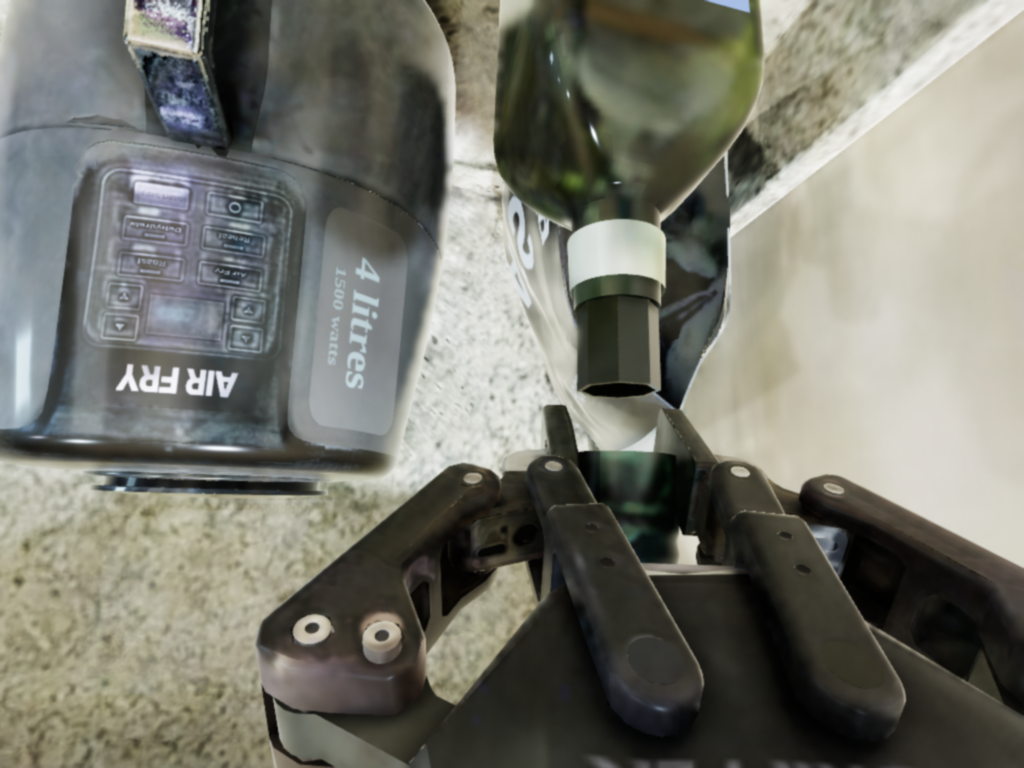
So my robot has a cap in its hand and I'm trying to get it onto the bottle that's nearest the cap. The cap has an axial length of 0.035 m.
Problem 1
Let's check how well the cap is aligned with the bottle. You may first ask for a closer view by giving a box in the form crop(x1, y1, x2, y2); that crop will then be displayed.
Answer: crop(440, 270, 710, 540)
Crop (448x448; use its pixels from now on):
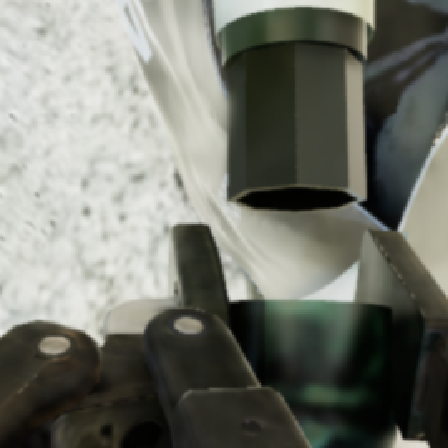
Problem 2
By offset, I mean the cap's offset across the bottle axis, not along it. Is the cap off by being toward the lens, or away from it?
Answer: Toward the lens, 10.8 mm.
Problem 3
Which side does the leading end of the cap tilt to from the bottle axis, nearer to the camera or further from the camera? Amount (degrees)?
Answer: 0 degrees
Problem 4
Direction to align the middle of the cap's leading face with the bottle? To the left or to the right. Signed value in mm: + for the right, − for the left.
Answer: -0.2
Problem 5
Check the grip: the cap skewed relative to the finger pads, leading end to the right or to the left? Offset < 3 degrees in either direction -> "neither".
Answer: neither
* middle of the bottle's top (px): (295, 200)
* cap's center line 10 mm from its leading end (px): (299, 367)
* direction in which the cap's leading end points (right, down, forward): [0.03, -0.98, 0.21]
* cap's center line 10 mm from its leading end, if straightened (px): (299, 367)
